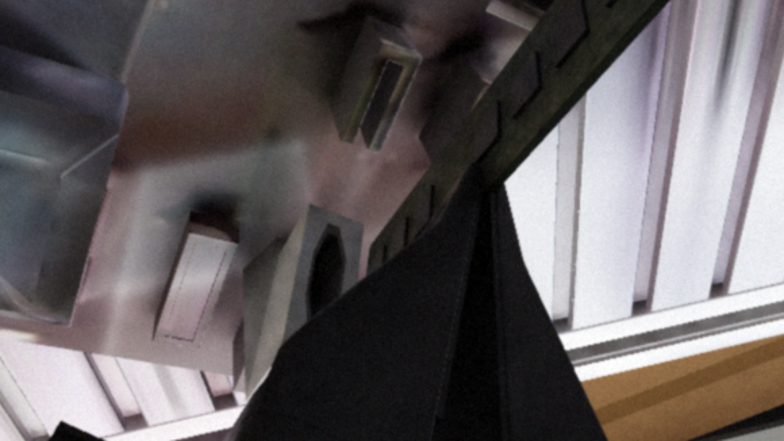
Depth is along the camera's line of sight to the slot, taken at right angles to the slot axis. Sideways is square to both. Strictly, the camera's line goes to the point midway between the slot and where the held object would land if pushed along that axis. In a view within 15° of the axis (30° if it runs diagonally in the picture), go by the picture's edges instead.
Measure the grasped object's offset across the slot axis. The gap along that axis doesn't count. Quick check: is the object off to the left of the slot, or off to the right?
It's off to the right.
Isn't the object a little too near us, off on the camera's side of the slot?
Yes
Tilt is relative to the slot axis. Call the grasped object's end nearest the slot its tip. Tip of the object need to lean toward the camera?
Yes
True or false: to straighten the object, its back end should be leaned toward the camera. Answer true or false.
false
